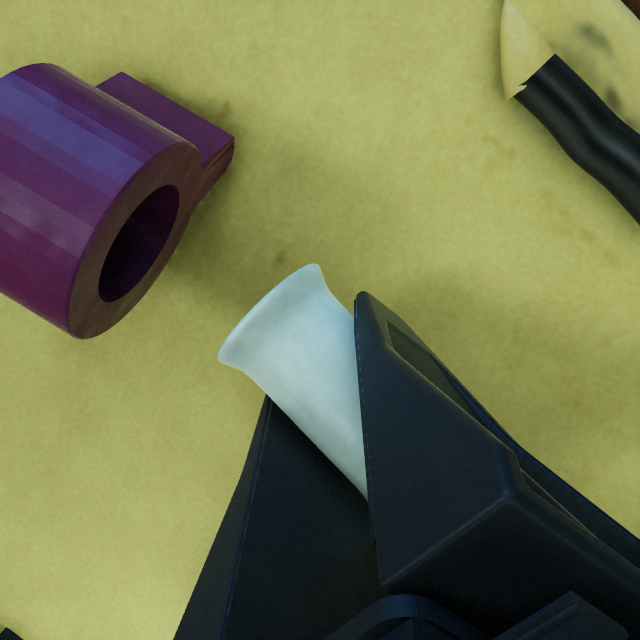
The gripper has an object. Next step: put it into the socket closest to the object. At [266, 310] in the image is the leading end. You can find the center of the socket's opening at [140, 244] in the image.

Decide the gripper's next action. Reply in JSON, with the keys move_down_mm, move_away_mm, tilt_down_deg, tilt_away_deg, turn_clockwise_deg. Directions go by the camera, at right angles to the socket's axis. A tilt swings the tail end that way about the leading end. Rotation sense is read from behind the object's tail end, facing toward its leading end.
{"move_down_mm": 1.8, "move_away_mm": 4.3, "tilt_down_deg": -15, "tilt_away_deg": 2, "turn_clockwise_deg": 0}
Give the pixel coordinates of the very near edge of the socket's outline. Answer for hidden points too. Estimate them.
[119, 231]
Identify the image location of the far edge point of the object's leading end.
[275, 316]
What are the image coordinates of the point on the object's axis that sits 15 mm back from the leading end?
[314, 359]
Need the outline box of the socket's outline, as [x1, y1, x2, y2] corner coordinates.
[98, 184, 179, 302]
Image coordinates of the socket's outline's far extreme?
[158, 254]
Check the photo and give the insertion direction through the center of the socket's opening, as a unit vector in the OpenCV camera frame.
[-0.86, -0.51, 0.07]
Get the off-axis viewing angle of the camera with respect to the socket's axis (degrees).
71 deg
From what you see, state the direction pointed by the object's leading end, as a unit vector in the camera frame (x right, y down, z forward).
[-0.70, -0.71, 0.11]
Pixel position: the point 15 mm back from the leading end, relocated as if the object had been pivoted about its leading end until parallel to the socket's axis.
[325, 345]
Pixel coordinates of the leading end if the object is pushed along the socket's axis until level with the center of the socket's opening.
[139, 234]
